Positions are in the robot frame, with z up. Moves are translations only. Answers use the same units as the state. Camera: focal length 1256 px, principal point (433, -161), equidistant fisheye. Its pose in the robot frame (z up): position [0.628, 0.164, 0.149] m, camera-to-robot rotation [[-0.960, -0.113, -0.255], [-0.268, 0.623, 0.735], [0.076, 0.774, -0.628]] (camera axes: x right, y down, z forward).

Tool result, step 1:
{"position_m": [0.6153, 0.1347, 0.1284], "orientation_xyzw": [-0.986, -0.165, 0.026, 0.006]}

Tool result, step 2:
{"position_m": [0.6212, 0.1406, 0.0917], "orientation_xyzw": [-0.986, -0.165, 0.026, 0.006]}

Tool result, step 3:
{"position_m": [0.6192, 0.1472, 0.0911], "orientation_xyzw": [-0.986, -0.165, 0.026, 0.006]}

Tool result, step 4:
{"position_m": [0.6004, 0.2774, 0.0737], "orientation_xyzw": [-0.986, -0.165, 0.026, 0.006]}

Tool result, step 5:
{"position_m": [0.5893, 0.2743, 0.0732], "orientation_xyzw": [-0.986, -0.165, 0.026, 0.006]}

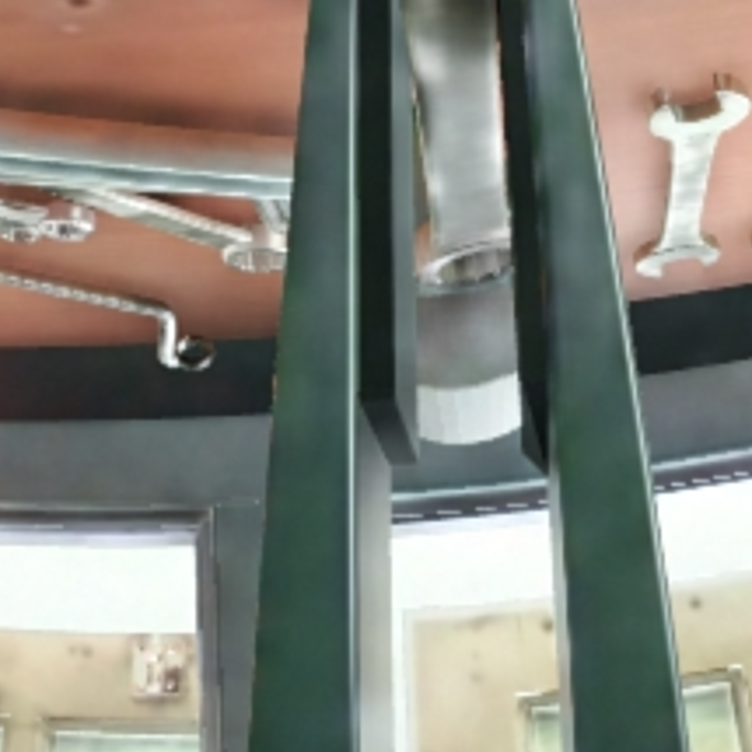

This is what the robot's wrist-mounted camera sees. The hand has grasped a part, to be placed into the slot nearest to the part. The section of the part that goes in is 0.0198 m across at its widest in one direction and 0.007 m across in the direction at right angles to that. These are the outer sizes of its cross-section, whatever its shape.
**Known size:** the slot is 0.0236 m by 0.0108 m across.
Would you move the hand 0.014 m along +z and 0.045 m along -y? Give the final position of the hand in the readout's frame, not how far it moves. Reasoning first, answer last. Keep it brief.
Now at [0.5893, 0.2743, 0.0732]
Move by [0.0000, -0.0450, 0.0140]
x: 0.5893 + 0.0000 = 0.5893
y: 0.2743 - 0.0450 = 0.2293
z: 0.0732 + 0.0140 = 0.0872
Final answer: [0.5893, 0.2293, 0.0872]
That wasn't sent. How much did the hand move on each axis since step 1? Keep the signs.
[-0.0260, 0.1396, -0.0552]
